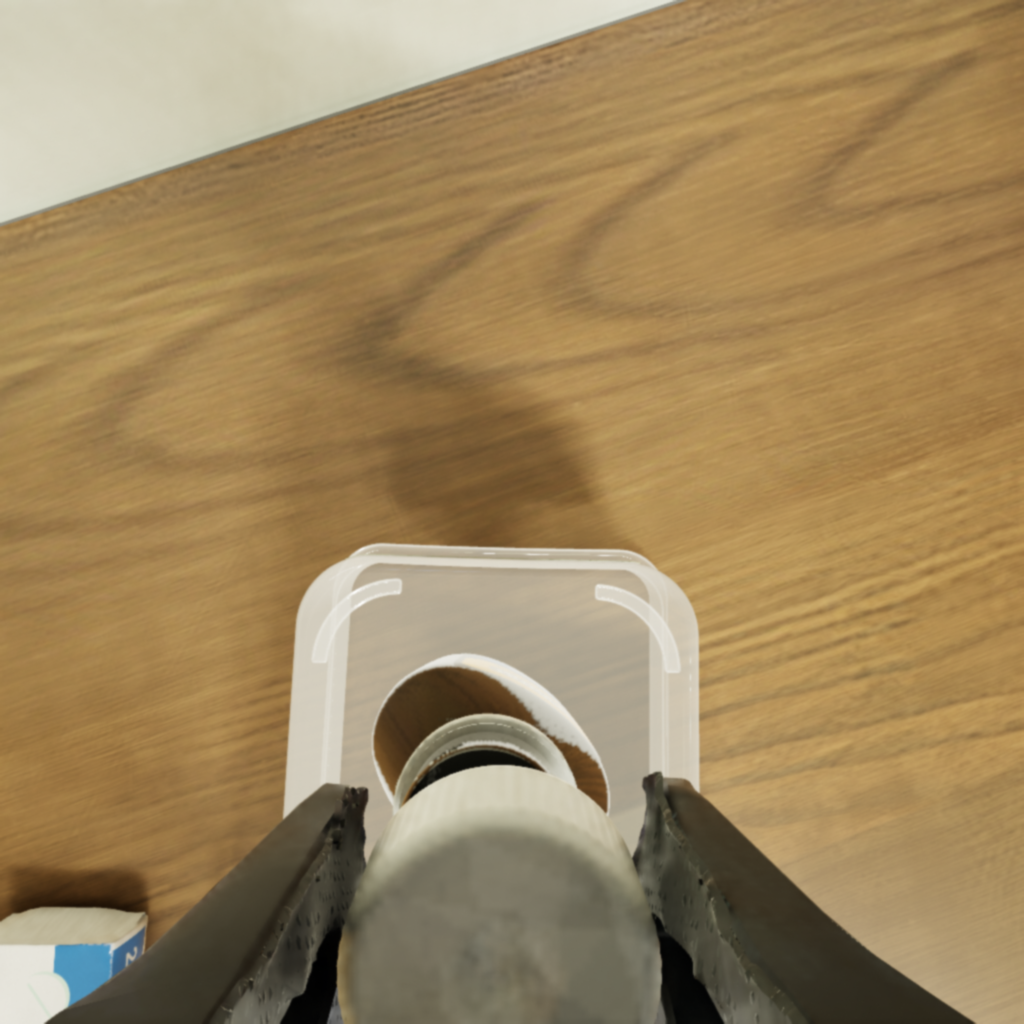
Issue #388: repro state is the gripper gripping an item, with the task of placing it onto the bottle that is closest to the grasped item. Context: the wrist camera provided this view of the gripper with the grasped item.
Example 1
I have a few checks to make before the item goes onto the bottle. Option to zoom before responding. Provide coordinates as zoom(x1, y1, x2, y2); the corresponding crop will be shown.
zoom(270, 564, 730, 1024)
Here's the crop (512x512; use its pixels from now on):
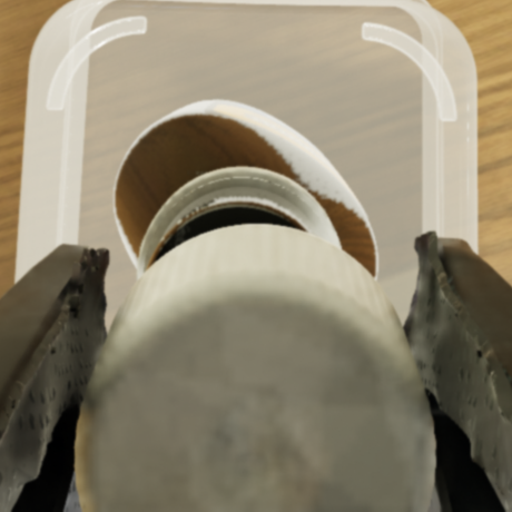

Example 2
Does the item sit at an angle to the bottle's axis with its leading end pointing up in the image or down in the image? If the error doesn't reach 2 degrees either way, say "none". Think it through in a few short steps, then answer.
Leading end at x=256, y=380
10 mm back along its center line: x=255, y=430
If it were straight, that would be at x=255, y=421
The difference has a component of 8.6 px down in the image
At about 12.18 px/mm, that's 8.6 / 12.18 = 0.7 mm
Its tail end leans asin(0.7 / 10) = 4° that way, so its leading end points up in the image
Answer: up

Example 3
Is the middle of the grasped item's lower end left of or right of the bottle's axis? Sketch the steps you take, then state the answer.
Leading end at x=256, y=380, bottle at x=238, y=303
Gap along the axis ≈ 27.3 mm
Pushed straight on, it lands at x=259, y=304
Its miss has a component of 21.0 px right
Scale that way ≈ 7.86 px/mm
Offset = 21.0 / 7.86 = 2.7 mm
Answer: right

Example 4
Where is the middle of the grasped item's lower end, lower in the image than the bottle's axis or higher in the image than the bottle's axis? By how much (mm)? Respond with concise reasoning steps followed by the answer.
Leading end at x=256, y=380, bottle at x=238, y=303
Gap along the axis ≈ 27.3 mm
Pushed straight on, it lands at x=259, y=304
Its miss has a component of 0.8 px down in the image
Scale that way ≈ 8.17 px/mm
Offset = 0.8 / 8.17 = 0.1 mm
Answer: 0.1 mm lower

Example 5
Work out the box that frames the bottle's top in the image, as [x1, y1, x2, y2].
[140, 202, 335, 406]

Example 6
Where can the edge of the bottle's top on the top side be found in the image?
x=238, y=202

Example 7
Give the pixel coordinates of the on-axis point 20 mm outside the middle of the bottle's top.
x=232, y=355

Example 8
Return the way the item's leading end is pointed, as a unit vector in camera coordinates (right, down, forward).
[-0.01, 0.05, 1.00]
